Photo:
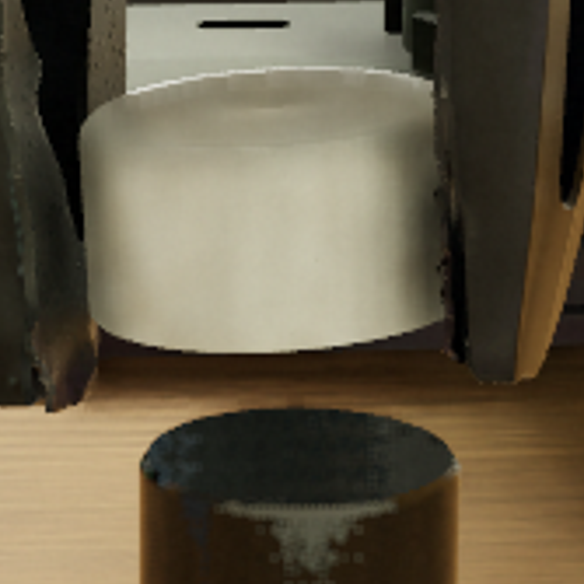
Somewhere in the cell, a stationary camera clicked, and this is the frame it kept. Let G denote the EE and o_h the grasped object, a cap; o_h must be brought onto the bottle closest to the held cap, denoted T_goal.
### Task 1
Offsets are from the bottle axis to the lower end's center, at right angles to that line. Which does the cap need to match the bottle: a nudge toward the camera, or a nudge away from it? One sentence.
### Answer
It needs a nudge toward the camera.

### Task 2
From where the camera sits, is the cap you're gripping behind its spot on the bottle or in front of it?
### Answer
Behind

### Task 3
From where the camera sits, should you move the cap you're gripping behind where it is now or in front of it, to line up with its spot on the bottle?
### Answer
In front

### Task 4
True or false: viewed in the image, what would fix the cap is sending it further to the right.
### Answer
True

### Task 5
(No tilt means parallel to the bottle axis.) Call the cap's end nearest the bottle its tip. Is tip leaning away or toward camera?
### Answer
toward

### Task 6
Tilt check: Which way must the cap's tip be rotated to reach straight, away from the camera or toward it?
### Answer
The tip must be rotated 2° away from the camera.

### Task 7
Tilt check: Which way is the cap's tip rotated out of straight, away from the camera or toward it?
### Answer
The tip is rotated 2° toward the camera.

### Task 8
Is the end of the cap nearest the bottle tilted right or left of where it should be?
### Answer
right

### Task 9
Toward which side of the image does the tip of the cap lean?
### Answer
Right
